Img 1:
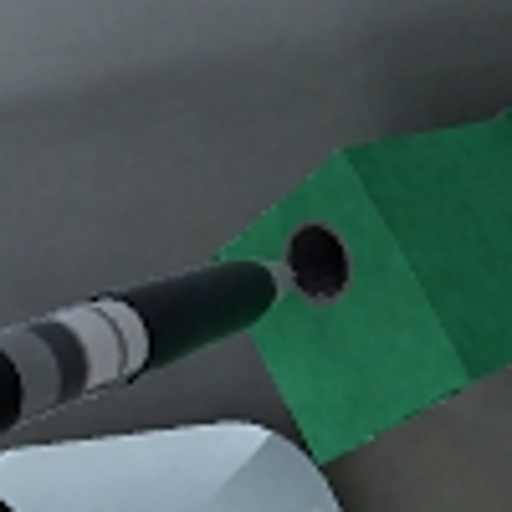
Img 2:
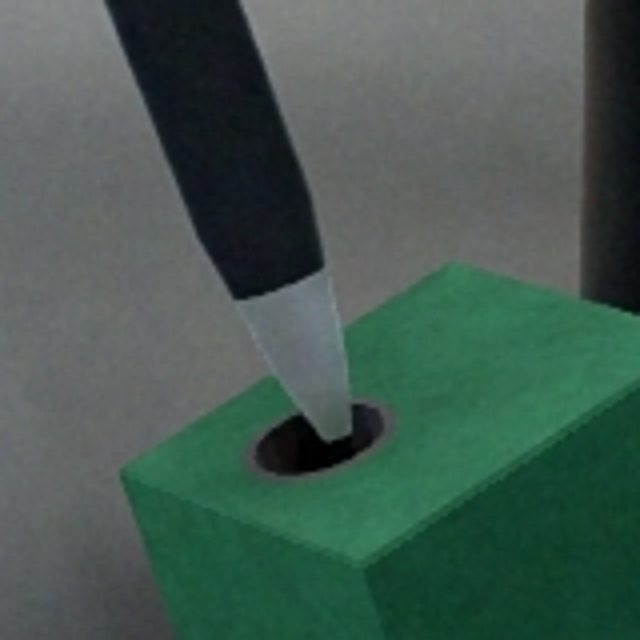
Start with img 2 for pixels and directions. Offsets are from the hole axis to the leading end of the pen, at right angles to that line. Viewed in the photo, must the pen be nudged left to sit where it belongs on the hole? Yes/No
Yes
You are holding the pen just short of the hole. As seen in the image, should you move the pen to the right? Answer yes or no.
No
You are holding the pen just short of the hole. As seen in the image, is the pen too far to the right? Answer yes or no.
Yes
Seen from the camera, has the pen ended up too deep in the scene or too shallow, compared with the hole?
Too shallow
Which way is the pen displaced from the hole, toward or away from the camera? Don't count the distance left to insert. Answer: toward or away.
toward
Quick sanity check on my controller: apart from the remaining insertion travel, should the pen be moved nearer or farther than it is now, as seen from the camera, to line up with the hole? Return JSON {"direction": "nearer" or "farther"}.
{"direction": "farther"}
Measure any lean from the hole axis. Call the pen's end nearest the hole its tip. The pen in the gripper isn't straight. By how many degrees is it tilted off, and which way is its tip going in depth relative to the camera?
17°, tip toward the camera
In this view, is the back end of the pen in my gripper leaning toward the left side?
Yes
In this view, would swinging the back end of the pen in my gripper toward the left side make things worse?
Yes
